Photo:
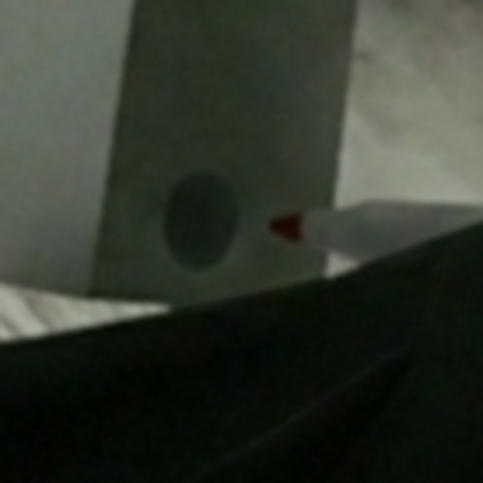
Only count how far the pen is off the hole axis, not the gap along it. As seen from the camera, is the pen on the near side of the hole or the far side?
far
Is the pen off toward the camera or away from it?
away
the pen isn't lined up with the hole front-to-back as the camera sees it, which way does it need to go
forward, toward the camera
